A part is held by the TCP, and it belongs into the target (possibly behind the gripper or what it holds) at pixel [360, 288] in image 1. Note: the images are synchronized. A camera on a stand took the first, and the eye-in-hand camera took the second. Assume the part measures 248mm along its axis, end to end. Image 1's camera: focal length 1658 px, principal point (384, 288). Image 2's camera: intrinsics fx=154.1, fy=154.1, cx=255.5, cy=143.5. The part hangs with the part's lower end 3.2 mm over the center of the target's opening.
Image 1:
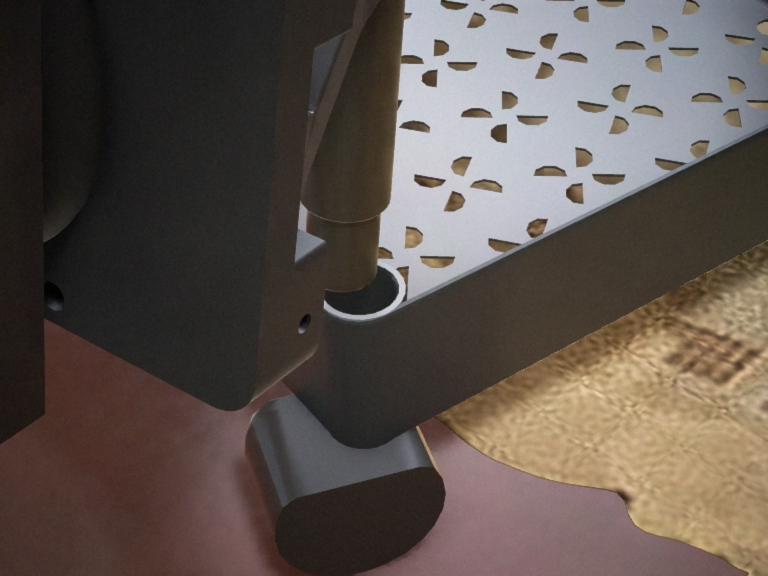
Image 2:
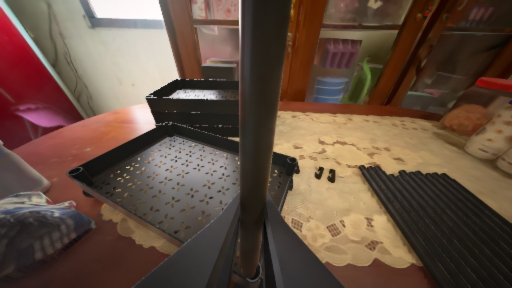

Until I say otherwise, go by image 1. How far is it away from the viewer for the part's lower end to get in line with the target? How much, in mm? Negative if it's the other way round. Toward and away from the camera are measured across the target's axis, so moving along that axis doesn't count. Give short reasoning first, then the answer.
Image 1: lower end at (340, 271), target at (360, 288)
Image 2: lower end at (248, 269), target at (252, 269)
Let g be the gap along the axis, d the offset away from image 1's camera, and s the offset to the right in image 1
s ≈ -3.6 mm
In image 1 it looks 3.3 mm out along the axis: 0.74 g + 0.67 d + 0.01 s = 3.3
In image 2 it looks -3.7 mm across the axis (right is positive): -0.6 d + 0.8 s = -3.7
Solving: g = 3.3 mm, d = 1.4 mm
Answer: -1.4

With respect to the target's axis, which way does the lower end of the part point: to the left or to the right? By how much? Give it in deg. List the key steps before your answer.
Lower end at (340, 271)
30 mm back along its center line: (347, 136)
If it were straight, that would be at (335, 144)
The difference has a component of 12.7 px to the right
At about 5.67 px/mm, that's 12.7 / 5.67 = 2.2 mm
Its rear end leans asin(2.2 / 30) = 4° that way, so its lower end points to the left
Answer: Left, 4°

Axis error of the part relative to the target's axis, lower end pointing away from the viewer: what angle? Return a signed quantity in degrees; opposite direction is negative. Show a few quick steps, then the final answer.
Lower end at (340, 271)
30 mm back along its center line: (347, 136)
If it were straight, that would be at (335, 144)
The difference has a component of 7.7 px away from the viewer
At about 3.44 px/mm, that's 7.7 / 3.44 = 2.2 mm
Its rear end leans asin(2.2 / 30) = 4° that way, so its lower end points toward the viewer
Answer: -4

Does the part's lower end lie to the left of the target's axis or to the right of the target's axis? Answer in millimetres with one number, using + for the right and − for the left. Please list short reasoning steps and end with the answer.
Lower end at (340, 271), target at (360, 288)
Gap along the axis ≈ 3.2 mm
Pushed straight in, it lands at (341, 284)
Its miss has a component of 18.9 px to the left
Scale that way ≈ 5.29 px/mm
Offset = 18.9 / 5.29 = 3.6 mm
Answer: -3.6

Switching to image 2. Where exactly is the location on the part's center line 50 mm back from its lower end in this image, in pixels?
(250, 238)

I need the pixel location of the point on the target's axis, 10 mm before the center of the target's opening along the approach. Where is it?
(252, 266)

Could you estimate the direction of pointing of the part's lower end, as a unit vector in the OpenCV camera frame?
[-0.05, 0.87, 0.50]

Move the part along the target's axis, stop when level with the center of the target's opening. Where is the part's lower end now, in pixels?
(248, 270)

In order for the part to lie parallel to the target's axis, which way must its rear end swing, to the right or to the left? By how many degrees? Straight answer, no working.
Left, 1°
